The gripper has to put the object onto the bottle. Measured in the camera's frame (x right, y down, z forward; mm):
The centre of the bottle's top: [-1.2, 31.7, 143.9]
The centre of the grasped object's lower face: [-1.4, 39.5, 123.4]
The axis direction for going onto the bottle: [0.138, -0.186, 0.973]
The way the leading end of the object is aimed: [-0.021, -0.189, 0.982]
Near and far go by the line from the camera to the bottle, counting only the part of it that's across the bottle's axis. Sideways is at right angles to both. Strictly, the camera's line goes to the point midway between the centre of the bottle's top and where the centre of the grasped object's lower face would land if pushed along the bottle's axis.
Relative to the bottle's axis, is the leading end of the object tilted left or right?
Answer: Left
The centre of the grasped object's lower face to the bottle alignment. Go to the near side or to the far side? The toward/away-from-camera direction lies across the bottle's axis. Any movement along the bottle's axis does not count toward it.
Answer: Near side
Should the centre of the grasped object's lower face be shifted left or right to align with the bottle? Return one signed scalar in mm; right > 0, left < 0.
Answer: -3.8
